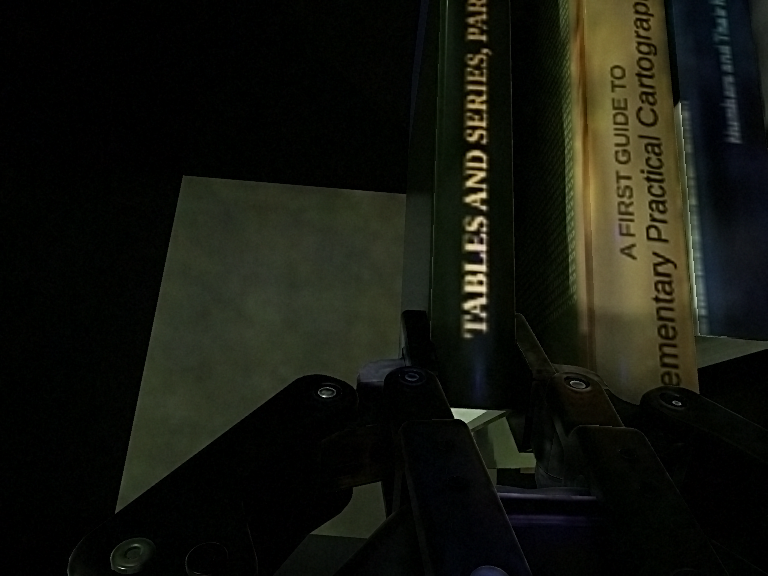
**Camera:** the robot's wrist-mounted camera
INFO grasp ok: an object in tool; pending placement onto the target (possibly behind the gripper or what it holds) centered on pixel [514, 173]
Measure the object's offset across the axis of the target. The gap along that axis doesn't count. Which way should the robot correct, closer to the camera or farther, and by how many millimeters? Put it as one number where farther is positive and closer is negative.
-6.6 mm
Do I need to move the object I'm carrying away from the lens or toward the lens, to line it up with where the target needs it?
I need to move it toward the lens.
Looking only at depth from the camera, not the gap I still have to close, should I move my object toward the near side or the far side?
Toward the near side.
